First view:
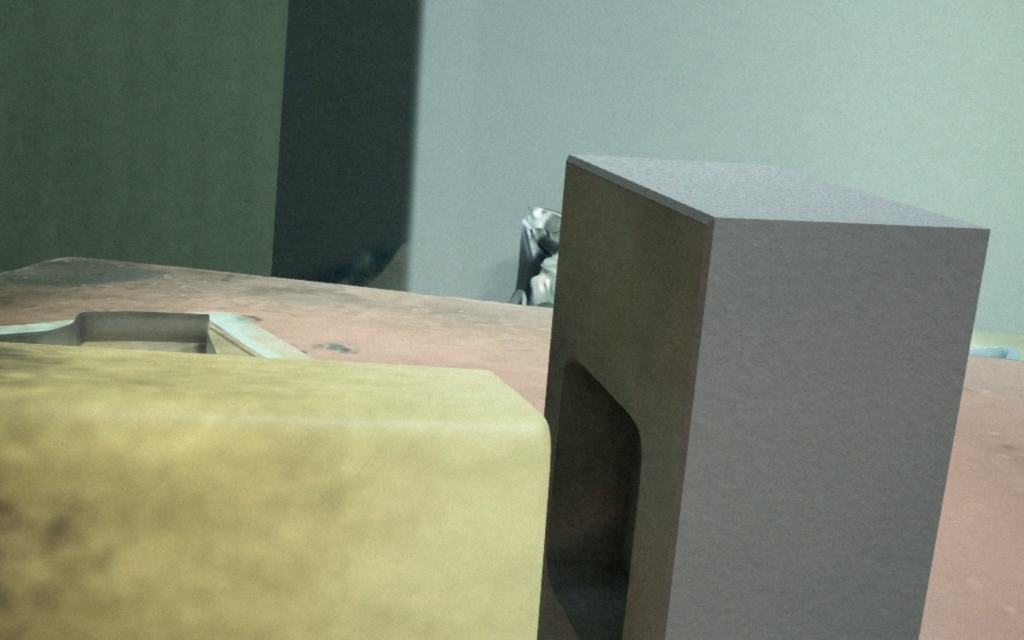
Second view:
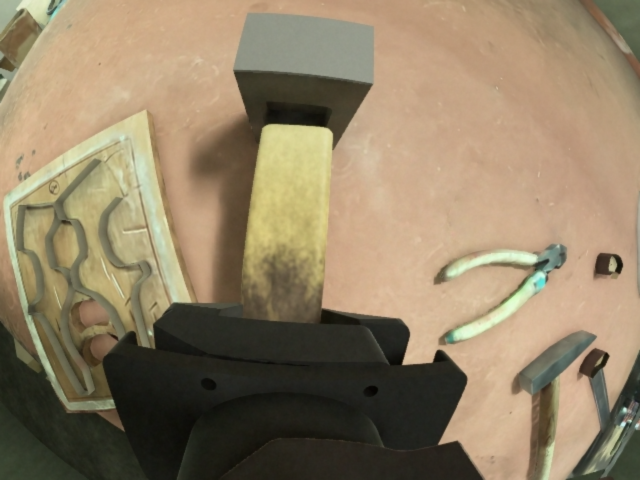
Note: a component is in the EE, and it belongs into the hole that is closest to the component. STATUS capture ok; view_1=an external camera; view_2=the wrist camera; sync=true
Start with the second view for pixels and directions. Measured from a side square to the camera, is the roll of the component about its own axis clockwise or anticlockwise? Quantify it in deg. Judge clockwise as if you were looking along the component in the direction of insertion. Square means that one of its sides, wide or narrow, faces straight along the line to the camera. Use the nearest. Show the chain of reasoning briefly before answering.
Across its leading end, its midline runs from [268, 135] to [331, 138]
Square to the camera, that would run from [268, 133] to [330, 140]
So it's rolled about 7° anticlockwise
=> anticlockwise, 7°

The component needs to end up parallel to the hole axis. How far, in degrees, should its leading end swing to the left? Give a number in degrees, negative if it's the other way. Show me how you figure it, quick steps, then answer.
Leading end at [299, 136]
50 mm back along its center line: [290, 224]
If it were straight, that would be at [291, 224]
The difference has a component of 1.2 px to the left
At about 1.85 px/mm, that's 1.2 / 1.85 = 0.6 mm
Its rear end leans asin(0.6 / 50) = 1° that way, so its leading end points to the right
=> 1

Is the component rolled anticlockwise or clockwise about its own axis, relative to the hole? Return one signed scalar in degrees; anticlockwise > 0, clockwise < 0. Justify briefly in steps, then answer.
Across its leading end, its midline runs from [268, 135] to [331, 138]
Matched to the hole, that would run from [268, 133] to [330, 140]
So it's rolled about 7° anticlockwise
=> 7

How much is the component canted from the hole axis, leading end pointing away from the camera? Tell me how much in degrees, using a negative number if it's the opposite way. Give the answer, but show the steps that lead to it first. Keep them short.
If it were straight, the component would be seen about 71° from end-on
It's seen about 70° from end-on
Its rear end leans 71 - 70 = 1° nearer to the camera, so its leading end points further from the camera
=> 1

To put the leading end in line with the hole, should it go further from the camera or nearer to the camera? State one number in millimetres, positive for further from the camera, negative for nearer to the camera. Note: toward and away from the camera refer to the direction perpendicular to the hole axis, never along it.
0.6
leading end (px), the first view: [516, 519]
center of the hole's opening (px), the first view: [588, 512]
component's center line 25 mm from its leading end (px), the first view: [337, 518]
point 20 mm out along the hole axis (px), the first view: [453, 515]
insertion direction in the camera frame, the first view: [0.97, 0.02, 0.24]
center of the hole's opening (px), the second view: [295, 117]
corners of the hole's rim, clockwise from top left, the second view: [259, 100], [333, 107], [324, 132], [264, 127]
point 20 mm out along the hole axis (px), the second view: [292, 150]
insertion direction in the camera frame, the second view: [0.08, -1.00, -0.02]
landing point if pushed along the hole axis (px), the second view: [301, 117]
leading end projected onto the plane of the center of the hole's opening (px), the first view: [595, 518]
